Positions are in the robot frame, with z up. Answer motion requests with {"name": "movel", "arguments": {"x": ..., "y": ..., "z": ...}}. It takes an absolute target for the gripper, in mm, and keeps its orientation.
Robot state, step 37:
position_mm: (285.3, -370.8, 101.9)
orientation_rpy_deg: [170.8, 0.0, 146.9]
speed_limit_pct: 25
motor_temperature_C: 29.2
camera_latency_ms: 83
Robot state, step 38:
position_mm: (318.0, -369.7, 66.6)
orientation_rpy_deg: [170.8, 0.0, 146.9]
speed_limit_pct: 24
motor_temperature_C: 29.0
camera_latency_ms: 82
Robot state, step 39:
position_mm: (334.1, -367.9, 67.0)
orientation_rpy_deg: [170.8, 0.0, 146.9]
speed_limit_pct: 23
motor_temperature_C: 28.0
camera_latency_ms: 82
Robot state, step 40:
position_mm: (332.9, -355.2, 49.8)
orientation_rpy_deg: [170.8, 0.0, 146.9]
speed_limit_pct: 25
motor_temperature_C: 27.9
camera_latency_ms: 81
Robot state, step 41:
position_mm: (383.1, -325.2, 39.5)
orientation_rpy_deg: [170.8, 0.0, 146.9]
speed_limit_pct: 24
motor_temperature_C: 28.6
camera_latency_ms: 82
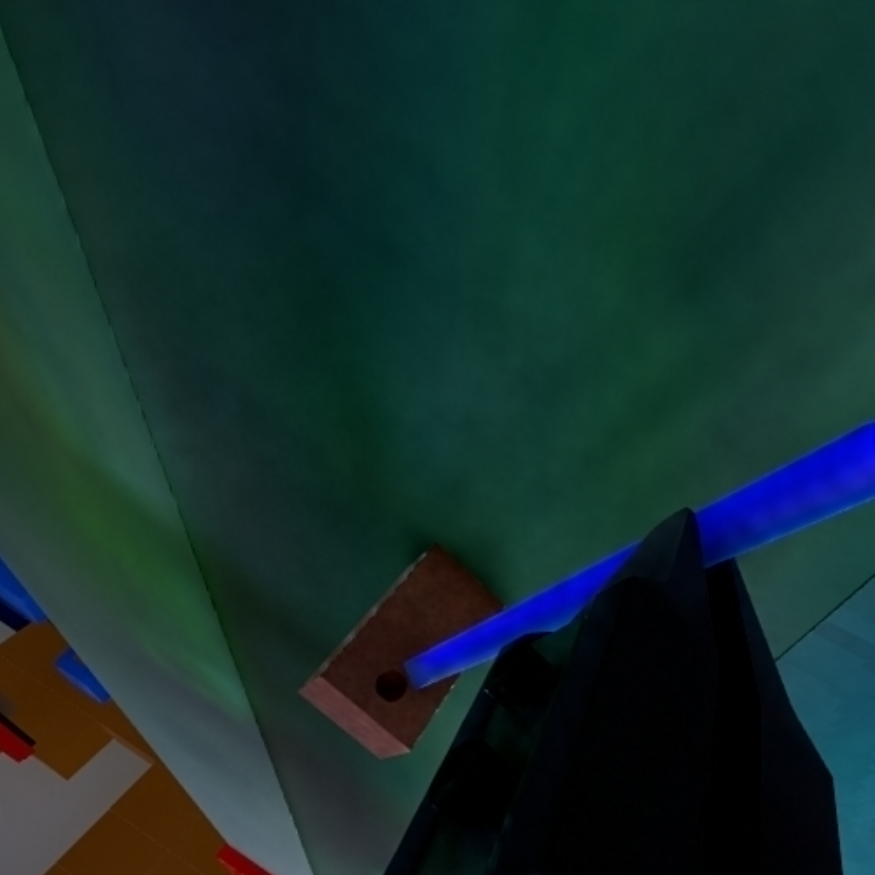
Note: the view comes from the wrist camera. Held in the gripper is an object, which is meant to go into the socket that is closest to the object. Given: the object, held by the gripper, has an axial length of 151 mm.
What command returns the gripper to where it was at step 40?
{"name": "movel", "arguments": {"x": 332.9, "y": -355.2, "z": 49.8}}

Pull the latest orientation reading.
[170.8, 0.0, 146.9]
